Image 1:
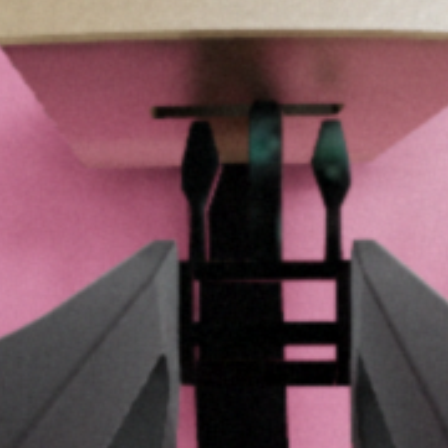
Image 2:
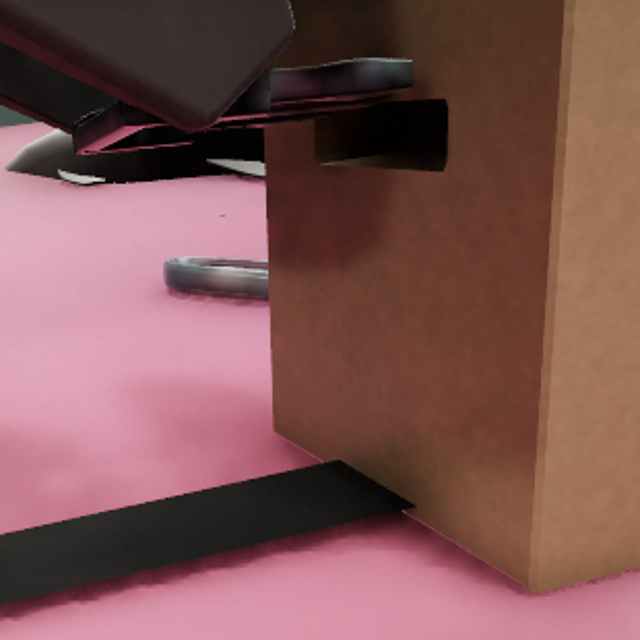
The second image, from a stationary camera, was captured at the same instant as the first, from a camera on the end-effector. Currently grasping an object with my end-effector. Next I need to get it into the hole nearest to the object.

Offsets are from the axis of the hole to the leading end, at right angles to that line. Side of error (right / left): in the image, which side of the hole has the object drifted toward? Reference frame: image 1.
Right
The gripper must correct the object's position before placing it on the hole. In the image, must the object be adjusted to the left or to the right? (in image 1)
To the left
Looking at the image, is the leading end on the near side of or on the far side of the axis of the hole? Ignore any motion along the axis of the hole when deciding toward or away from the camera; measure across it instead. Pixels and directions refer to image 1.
Near side
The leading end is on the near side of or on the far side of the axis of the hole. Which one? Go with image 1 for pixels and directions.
Near side
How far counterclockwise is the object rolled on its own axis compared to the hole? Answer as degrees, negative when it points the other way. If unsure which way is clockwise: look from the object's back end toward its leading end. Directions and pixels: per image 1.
9
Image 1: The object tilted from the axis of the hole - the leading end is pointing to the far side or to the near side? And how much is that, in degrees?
Far side, 3°
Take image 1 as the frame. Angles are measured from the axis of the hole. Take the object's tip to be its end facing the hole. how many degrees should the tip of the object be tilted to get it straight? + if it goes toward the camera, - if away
+3°
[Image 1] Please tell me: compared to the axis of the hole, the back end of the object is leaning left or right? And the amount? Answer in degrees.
Left, 2°
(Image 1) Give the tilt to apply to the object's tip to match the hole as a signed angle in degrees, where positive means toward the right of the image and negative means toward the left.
-2°
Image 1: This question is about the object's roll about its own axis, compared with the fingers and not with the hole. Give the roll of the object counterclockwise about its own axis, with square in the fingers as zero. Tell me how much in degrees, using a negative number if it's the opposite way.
2
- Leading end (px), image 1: [265, 103]
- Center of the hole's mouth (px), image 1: [246, 110]
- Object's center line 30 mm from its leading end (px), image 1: [265, 340]
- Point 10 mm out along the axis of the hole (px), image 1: [249, 184]
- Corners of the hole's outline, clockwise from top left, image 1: [149, 106], [346, 103], [336, 115], [151, 118]
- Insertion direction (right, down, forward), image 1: [-0.04, -1.00, 0.04]
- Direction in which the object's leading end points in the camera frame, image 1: [0.00, -1.00, 0.08]
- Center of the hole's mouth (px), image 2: [373, 135]
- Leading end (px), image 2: [383, 89]
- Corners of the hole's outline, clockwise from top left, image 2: [314, 105], [448, 98], [446, 172], [315, 164]
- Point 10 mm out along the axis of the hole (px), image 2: [300, 146]
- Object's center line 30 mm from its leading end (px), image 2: [142, 111]
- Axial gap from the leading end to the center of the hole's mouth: 0.2 mm
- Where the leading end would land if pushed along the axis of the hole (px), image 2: [384, 89]
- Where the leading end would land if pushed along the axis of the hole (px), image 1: [265, 101]
